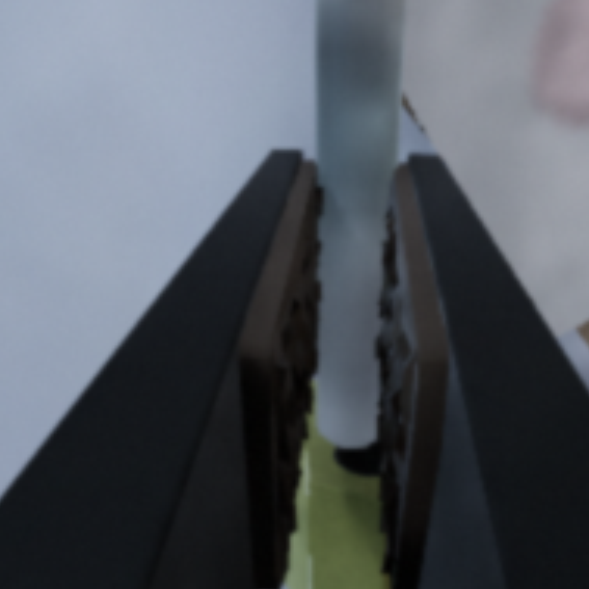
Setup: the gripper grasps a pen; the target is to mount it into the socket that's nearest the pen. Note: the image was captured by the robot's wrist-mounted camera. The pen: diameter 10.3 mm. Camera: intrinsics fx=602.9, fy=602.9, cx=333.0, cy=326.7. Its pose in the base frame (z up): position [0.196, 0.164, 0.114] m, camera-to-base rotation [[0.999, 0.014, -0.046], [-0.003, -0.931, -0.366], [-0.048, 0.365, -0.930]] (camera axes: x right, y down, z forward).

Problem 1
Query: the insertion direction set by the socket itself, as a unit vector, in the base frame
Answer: [0.00, -1.00, 0.00]
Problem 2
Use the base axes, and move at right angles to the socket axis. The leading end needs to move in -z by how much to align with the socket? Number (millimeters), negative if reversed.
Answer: 0.0
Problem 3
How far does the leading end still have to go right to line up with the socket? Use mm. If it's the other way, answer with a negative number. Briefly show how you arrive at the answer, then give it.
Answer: Leading end at (350, 437), socket at (372, 453)
Gap along the axis ≈ 2.8 mm
Pushed straight in, it lands at (350, 453)
Its miss has a component of 21.8 px left
Scale that way ≈ 6.65 px/mm
Offset = 21.8 / 6.65 = 3.3 mm
Answer: +3.3
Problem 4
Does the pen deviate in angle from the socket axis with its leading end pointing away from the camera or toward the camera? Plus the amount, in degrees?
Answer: 2° away
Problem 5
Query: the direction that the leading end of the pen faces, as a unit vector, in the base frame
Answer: [-0.01, -1.00, -0.03]
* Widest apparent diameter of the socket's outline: 72 px
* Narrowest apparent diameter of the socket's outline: 40 px
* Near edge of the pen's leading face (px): (349, 455)
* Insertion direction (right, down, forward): [0.00, 0.93, 0.37]
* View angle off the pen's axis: 56°
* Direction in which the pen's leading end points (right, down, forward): [-0.01, 0.92, 0.39]
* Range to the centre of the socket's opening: 9.3 cm
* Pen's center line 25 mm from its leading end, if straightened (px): (353, 275)
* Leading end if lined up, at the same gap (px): (372, 437)
